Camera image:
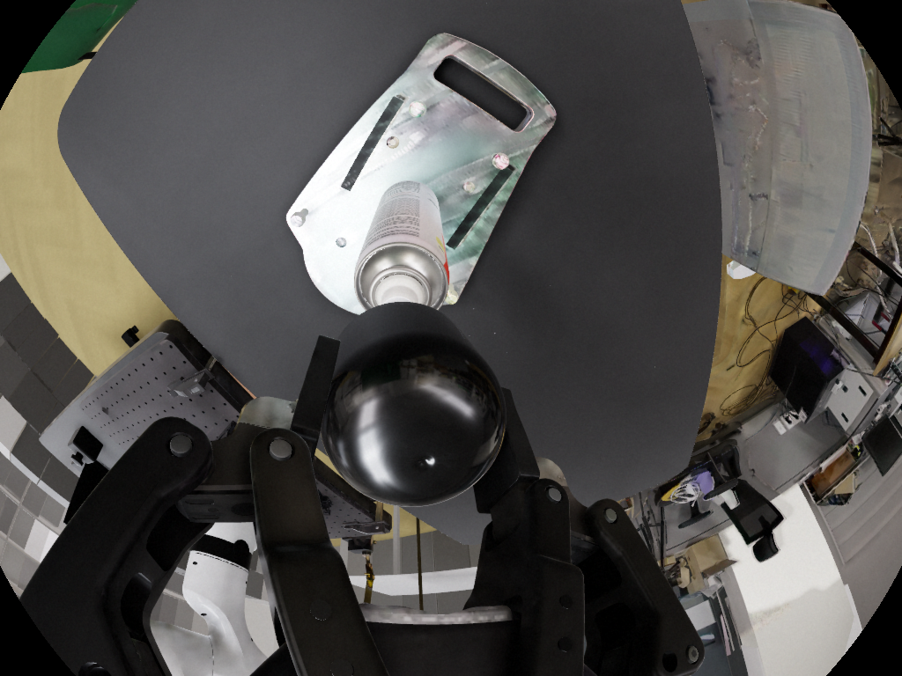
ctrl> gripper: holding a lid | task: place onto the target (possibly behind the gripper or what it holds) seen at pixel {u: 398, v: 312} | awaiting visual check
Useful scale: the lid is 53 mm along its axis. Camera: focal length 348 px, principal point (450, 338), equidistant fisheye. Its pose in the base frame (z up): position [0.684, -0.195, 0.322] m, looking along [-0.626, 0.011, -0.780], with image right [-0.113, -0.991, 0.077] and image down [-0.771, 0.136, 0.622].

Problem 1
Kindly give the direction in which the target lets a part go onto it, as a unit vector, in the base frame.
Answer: [0.00, 0.00, -1.00]
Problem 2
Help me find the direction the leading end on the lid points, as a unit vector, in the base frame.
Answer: [-0.31, 0.19, -0.93]
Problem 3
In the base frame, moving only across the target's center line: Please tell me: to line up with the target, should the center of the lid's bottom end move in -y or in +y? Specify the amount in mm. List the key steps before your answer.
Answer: Move right ≈ -2.6 mm, along [-0.25, -0.97, 0.00]
Move away from the camera ≈ 3.9 mm, along [-0.97, 0.25, 0.00]
y: -2.6 × -0.97 + 3.9 × 0.25 = 3.5 mm
Final answer: +y, 3.5 mm
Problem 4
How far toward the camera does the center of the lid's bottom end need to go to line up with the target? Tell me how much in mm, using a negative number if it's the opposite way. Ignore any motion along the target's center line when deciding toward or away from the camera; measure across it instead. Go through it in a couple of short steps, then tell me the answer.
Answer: Leading end at (401, 372), target at (398, 312)
Gap along the axis ≈ 44.6 mm
Pushed straight on, it lands at (404, 305)
Its miss has a component of 6.9 px toward the camera
Scale that way ≈ 1.77 px/mm
Offset = 6.9 / 1.77 = 3.9 mm
Final answer: -3.9
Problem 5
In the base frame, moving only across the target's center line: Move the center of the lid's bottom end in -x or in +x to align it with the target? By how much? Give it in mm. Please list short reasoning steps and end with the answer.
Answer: Move right ≈ -2.6 mm, along [-0.25, -0.97, 0.00]
Move away from the camera ≈ 3.9 mm, along [-0.97, 0.25, 0.00]
x: -2.6 × -0.25 + 3.9 × -0.97 = -3.1 mm
Final answer: -x, 3.1 mm
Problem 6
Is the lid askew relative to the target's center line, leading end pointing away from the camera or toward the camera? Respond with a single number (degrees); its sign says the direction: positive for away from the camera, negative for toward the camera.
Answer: 21
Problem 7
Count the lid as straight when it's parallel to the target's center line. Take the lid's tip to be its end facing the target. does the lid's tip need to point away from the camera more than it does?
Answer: no
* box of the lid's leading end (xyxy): [329, 302, 471, 432]
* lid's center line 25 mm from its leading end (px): (409, 405)
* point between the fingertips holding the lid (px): (408, 381)
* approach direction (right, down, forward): [-0.08, -0.62, 0.78]
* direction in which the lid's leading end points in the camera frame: [-0.23, -0.31, 0.92]
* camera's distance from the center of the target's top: 16.5 cm
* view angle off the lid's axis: 24°
